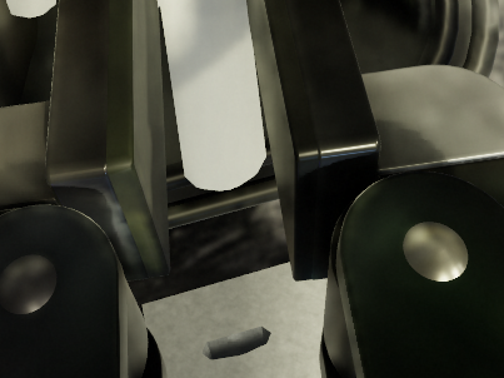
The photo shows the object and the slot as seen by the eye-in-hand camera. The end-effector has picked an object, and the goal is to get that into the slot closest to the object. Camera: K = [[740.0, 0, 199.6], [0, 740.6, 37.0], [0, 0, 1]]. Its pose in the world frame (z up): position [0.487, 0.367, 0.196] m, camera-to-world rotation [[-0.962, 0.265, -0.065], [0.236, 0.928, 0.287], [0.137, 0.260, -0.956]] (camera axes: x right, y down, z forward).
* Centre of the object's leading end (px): [229, 185]
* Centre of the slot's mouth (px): [237, 344]
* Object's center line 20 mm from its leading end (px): [215, 103]
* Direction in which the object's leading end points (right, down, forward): [0.13, 0.72, 0.68]
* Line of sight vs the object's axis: 35 degrees
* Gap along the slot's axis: 66.1 mm
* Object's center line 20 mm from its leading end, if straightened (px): [217, 118]
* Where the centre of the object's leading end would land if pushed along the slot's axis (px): [254, 319]

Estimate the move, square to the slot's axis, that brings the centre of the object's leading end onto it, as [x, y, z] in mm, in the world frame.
[5.5, 2.3, 3.4]

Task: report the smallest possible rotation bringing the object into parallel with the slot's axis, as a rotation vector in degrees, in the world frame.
[-8, 1, 1]

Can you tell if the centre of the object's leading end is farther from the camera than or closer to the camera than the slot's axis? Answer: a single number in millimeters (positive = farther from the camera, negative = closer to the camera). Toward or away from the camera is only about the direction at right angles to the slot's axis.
4.5

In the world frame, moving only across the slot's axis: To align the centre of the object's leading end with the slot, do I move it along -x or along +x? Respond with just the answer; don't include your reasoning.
+x

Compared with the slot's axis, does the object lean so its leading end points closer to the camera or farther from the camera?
Closer

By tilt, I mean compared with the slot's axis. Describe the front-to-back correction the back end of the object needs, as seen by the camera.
Leaning toward the camera
